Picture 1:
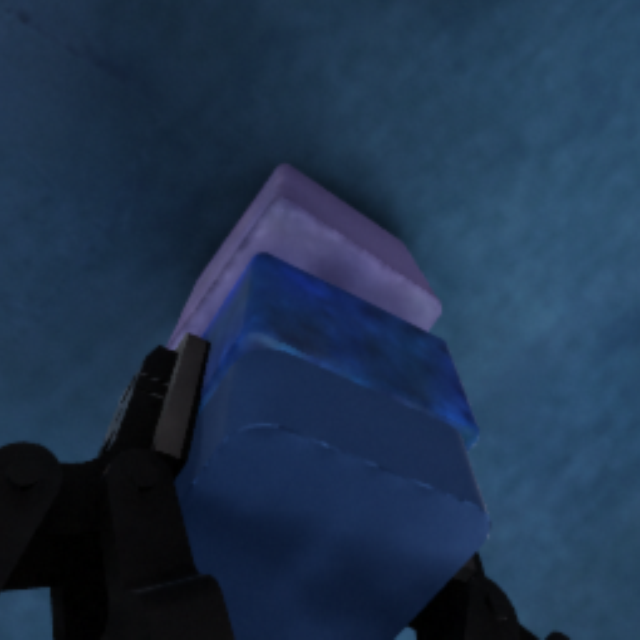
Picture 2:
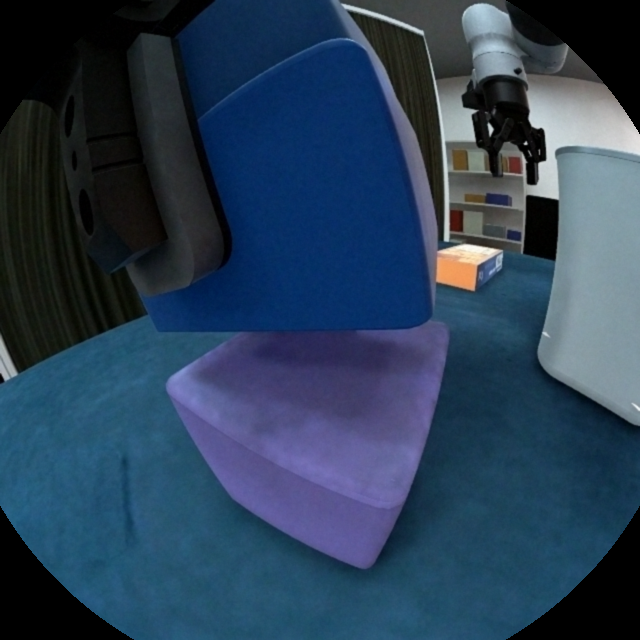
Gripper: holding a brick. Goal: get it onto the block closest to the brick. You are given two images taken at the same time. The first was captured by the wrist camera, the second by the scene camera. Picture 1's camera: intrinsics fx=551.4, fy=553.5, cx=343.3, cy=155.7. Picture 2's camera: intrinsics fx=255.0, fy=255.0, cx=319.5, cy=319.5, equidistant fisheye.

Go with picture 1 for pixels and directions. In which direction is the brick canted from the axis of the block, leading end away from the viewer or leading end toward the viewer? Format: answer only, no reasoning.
Toward

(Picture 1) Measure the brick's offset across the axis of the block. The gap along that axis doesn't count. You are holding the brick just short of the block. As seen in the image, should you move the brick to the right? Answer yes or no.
Yes

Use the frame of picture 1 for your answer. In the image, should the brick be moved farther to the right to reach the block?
Yes

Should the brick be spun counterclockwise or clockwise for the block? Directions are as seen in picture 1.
Clockwise

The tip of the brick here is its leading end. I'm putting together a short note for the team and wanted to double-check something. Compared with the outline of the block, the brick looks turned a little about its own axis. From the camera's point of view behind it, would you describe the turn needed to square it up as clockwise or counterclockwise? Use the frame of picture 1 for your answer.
Clockwise

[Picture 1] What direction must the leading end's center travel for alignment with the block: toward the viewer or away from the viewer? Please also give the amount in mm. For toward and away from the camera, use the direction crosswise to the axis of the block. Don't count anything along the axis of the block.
0.2 mm toward

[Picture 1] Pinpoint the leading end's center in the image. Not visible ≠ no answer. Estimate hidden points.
(300, 379)

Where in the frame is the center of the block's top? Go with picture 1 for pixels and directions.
(304, 338)

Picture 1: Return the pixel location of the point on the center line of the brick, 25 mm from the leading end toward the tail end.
(301, 452)

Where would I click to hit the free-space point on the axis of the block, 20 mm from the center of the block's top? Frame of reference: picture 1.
(304, 370)

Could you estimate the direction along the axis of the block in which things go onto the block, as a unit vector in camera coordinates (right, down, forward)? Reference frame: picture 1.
[-0.08, -0.15, 0.98]

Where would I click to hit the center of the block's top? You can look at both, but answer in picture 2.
(319, 350)

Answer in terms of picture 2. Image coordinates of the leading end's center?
(310, 267)

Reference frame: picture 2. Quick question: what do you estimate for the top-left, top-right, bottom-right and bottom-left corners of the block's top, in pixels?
(162, 378), (292, 298), (449, 321), (398, 499)

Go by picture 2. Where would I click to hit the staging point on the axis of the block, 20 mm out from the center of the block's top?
(312, 284)

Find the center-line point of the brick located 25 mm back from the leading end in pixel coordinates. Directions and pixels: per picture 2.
(281, 174)

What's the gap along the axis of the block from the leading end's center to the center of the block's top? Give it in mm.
24.2 mm

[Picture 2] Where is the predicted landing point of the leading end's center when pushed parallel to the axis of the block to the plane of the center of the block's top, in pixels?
(318, 348)

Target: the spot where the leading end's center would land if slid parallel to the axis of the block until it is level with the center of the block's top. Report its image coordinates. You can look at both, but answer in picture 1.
(300, 339)

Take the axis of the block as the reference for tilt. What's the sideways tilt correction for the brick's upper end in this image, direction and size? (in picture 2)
Right, 11°

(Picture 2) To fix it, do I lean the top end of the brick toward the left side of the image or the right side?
Right side

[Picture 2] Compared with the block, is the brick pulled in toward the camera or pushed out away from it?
Pushed out

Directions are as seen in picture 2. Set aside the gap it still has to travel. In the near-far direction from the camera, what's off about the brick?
It's too far from the camera.
